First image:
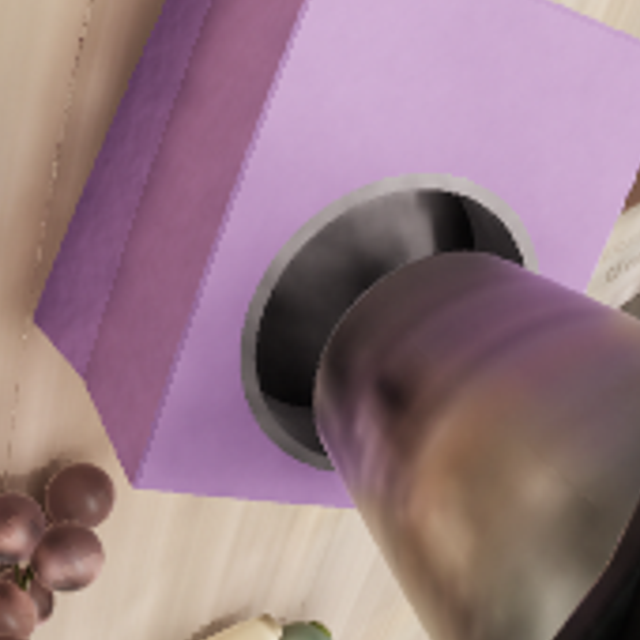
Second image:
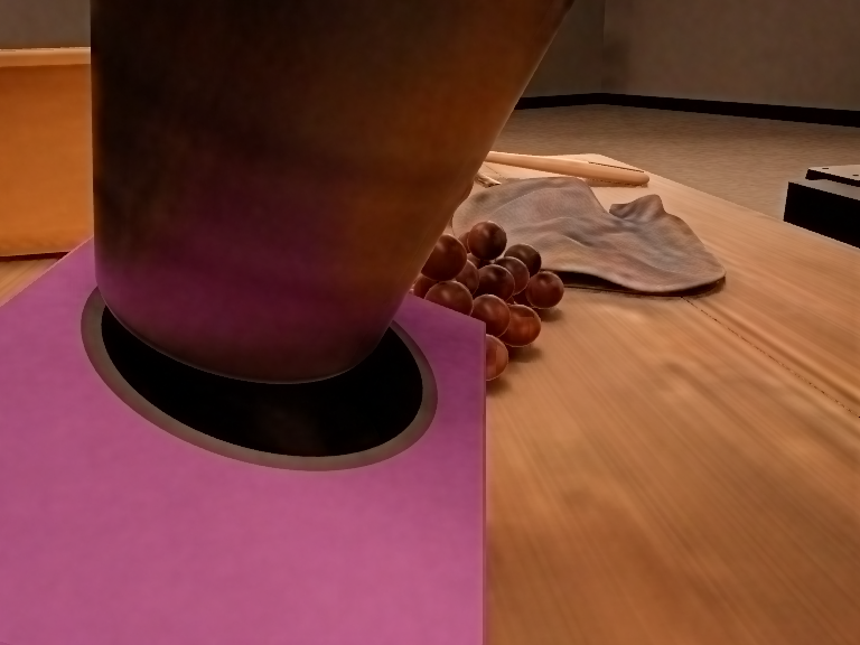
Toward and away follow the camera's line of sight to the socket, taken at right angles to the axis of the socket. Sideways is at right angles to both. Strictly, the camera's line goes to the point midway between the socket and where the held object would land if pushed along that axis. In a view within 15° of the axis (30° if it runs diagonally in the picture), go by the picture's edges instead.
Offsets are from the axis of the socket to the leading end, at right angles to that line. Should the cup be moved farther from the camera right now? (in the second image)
No
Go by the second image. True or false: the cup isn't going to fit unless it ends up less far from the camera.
True
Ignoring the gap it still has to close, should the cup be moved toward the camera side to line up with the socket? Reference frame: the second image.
Yes
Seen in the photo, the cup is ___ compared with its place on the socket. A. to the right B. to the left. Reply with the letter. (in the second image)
B
